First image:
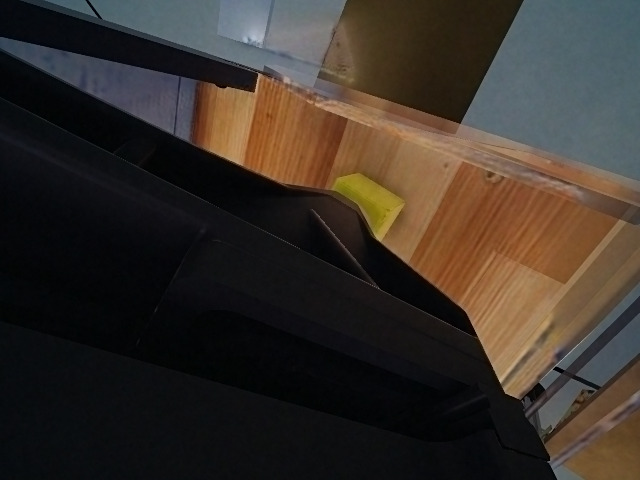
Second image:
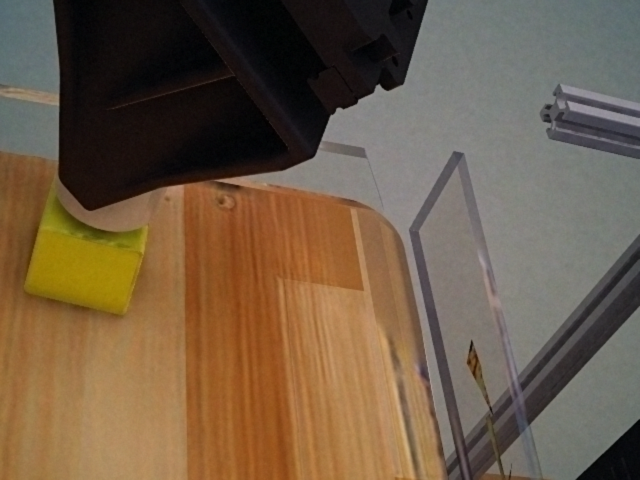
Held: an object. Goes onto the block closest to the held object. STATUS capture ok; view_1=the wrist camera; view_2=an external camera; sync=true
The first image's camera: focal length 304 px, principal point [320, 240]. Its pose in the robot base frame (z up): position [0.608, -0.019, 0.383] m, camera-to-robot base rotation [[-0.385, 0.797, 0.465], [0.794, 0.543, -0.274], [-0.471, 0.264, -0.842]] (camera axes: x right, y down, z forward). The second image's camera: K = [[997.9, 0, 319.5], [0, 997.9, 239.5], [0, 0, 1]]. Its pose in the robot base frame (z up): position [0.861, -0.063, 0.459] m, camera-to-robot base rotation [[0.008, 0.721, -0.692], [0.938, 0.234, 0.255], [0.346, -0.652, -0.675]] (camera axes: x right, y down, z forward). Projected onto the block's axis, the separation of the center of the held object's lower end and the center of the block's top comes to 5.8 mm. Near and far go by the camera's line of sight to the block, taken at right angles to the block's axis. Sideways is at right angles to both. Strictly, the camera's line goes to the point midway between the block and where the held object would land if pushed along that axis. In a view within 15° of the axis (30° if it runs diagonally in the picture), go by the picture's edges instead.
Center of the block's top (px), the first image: [347, 220]
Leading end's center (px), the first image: [341, 228]
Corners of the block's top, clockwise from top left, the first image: [335, 177], [388, 210], [358, 262], [311, 230]
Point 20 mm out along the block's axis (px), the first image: [327, 231]
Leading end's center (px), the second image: [107, 193]
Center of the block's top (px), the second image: [101, 201]
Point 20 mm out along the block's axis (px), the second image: [116, 150]
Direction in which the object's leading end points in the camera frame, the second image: [-0.37, 0.65, 0.66]
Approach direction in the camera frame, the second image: [-0.35, 0.65, 0.67]
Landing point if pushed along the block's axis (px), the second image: [103, 208]
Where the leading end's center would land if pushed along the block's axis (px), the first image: [346, 225]
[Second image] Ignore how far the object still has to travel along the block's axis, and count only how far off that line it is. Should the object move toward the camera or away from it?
away
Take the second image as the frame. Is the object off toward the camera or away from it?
toward
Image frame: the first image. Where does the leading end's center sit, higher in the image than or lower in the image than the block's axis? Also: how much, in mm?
Lower, 1.9 mm
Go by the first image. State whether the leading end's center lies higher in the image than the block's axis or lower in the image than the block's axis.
Lower
